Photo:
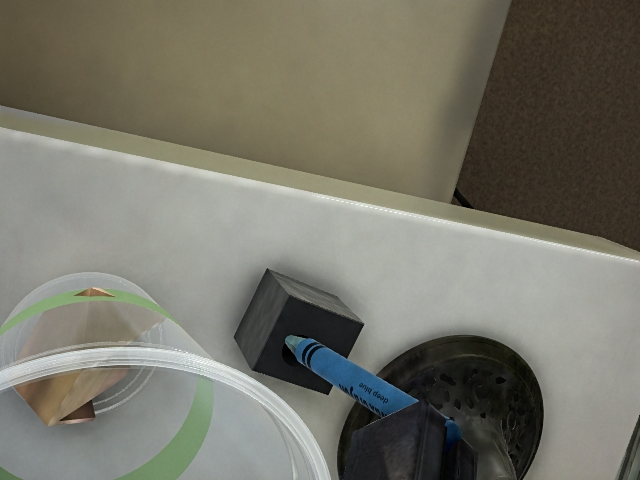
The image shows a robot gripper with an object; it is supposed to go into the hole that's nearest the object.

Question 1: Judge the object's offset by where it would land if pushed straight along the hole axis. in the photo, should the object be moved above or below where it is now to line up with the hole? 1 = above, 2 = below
2
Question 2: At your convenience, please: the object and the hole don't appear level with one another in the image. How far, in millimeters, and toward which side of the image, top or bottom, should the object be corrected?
Toward the bottom, 7.9 mm
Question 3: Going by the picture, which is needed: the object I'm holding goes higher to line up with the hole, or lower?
lower
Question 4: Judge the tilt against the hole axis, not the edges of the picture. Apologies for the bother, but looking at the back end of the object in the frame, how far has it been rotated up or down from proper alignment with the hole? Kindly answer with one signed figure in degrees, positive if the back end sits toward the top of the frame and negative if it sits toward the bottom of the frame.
+7°
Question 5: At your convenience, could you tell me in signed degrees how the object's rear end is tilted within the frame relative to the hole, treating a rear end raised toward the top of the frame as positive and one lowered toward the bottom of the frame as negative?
+7°
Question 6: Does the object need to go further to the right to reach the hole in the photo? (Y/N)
Y
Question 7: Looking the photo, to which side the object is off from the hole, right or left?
Left
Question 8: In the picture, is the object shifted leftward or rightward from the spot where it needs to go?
It's shifted leftward.
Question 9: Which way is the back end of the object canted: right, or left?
It's canted right.
